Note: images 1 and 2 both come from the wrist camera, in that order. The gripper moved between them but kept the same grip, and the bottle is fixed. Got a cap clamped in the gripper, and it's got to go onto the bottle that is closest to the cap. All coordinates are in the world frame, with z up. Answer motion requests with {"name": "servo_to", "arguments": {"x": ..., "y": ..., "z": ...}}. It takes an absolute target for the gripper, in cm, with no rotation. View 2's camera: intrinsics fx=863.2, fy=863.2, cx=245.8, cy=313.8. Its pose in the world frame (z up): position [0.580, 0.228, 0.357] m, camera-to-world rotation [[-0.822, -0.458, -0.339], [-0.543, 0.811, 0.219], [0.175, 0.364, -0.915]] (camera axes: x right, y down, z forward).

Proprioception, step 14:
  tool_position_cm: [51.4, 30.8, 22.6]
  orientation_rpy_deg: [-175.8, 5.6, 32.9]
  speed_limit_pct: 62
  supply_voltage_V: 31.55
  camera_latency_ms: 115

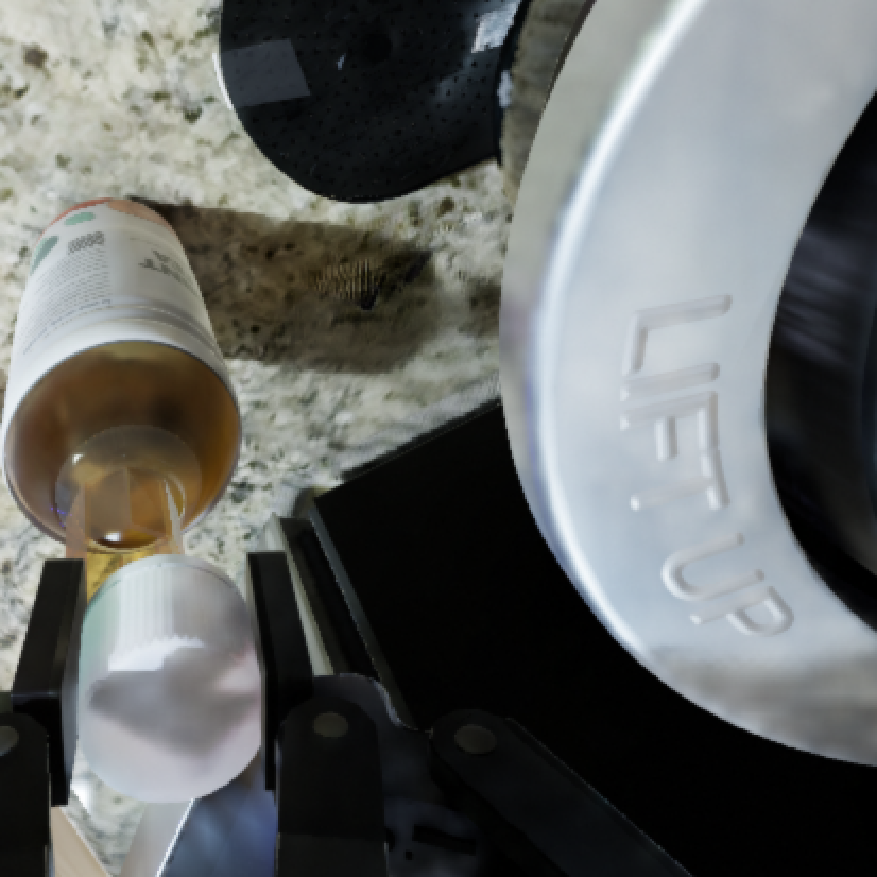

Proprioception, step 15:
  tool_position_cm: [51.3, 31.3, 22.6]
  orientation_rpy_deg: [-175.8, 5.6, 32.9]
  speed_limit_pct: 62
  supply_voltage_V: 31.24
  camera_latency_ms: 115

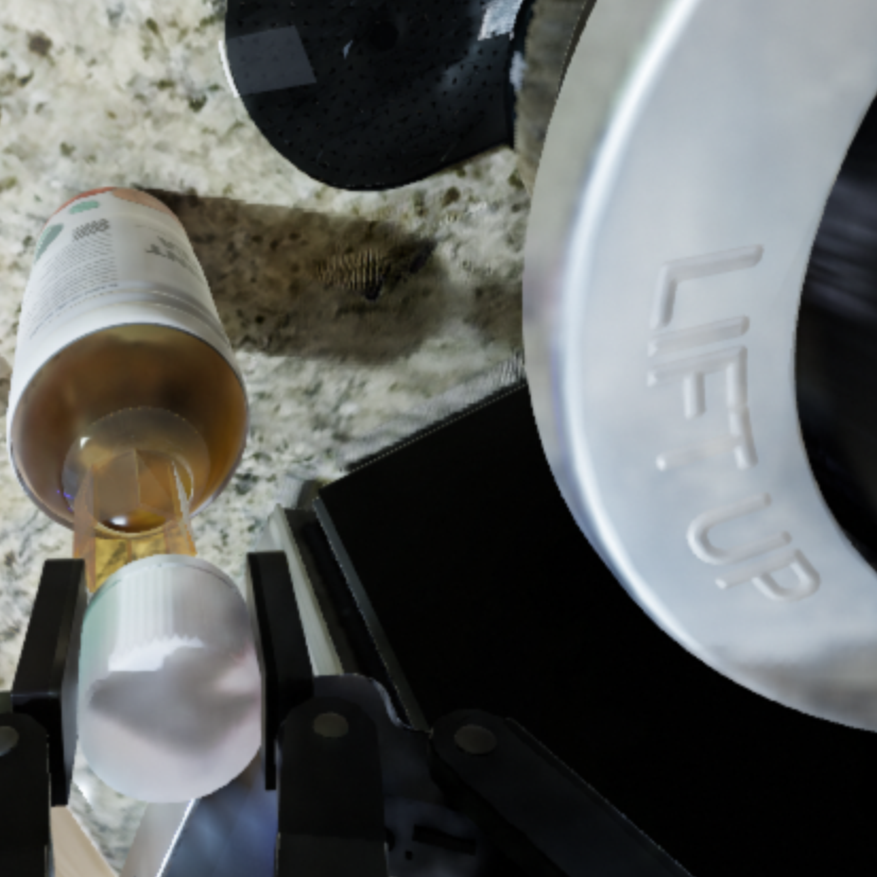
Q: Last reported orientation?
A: [-175.8, 5.6, 32.9]

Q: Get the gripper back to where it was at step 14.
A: {"name": "servo_to", "arguments": {"x": 51.4, "y": 30.8, "z": 22.6}}

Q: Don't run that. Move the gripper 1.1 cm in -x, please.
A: {"name": "servo_to", "arguments": {"x": 50.2, "y": 31.3, "z": 22.6}}
